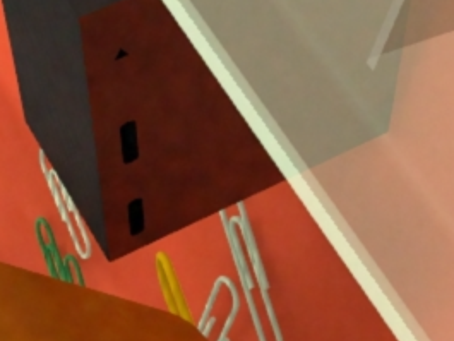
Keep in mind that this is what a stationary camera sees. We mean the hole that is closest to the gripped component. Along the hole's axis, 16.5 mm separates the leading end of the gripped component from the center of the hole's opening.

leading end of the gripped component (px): (158, 255)
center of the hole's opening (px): (129, 142)
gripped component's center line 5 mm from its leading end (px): (171, 290)
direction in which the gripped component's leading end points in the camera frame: [-0.33, -0.79, 0.52]
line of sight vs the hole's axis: 58°
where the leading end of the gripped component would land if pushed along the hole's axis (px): (97, 156)
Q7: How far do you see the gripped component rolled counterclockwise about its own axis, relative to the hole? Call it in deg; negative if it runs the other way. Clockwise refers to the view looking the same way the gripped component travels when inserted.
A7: -1
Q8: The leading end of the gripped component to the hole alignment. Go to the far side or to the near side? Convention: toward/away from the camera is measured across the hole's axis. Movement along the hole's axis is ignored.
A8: far side
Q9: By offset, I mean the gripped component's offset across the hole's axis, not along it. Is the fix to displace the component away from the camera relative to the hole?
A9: Yes
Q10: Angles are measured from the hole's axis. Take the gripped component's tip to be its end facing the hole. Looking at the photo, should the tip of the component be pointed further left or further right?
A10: It should be pointed further left.
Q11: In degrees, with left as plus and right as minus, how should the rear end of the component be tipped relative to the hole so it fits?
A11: -10°
